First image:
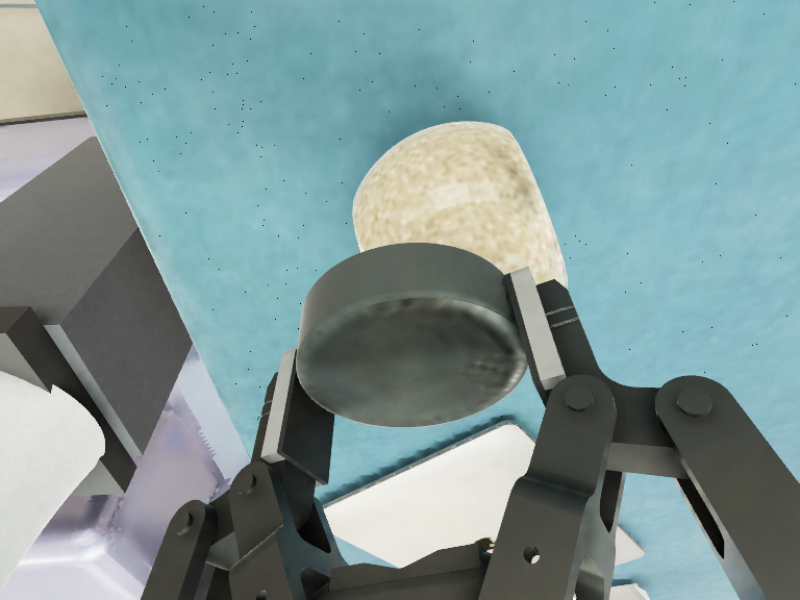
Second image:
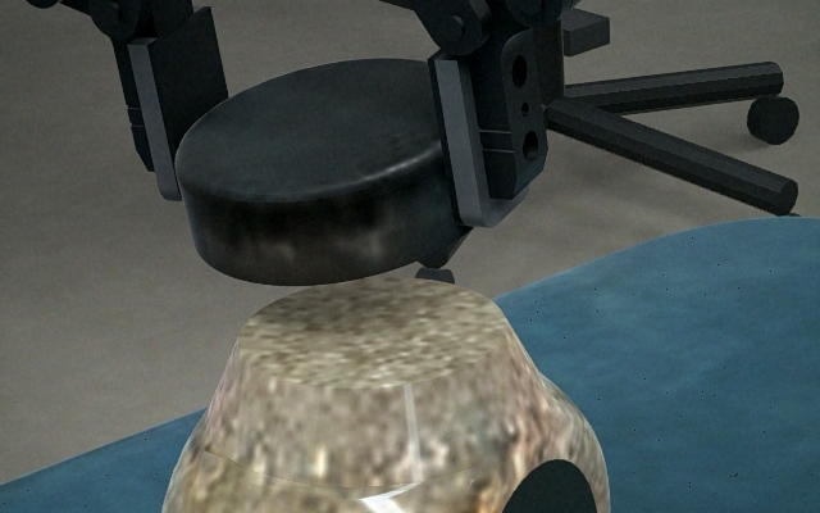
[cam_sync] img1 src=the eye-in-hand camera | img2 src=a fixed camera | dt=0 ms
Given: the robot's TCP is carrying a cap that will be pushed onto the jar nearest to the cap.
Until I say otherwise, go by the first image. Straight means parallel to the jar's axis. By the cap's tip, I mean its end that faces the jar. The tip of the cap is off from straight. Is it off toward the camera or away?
toward
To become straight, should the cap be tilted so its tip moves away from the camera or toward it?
It should be tilted so its tip moves away from the camera.
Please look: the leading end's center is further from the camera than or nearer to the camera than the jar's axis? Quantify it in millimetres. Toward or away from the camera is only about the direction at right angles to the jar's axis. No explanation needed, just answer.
17.1 mm nearer
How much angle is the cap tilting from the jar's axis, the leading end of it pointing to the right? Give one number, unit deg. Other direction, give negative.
1
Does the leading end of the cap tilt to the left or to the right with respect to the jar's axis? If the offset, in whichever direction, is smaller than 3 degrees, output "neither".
neither
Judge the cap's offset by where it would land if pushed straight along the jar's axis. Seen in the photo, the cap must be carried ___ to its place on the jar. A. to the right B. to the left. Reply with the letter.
A
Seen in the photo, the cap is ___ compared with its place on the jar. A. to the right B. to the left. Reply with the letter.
B
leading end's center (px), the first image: (409, 322)
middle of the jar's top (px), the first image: (480, 317)
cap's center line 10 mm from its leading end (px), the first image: (411, 349)
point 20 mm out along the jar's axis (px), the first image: (490, 358)
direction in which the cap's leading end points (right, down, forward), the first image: [-0.05, -0.74, 0.67]
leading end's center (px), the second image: (346, 206)
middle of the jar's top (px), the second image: (371, 330)
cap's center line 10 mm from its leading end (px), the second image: (337, 164)
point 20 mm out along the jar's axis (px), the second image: (364, 238)
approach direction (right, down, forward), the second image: [0.06, 0.92, 0.38]
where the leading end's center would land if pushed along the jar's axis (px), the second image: (352, 276)
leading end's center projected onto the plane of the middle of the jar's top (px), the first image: (407, 291)
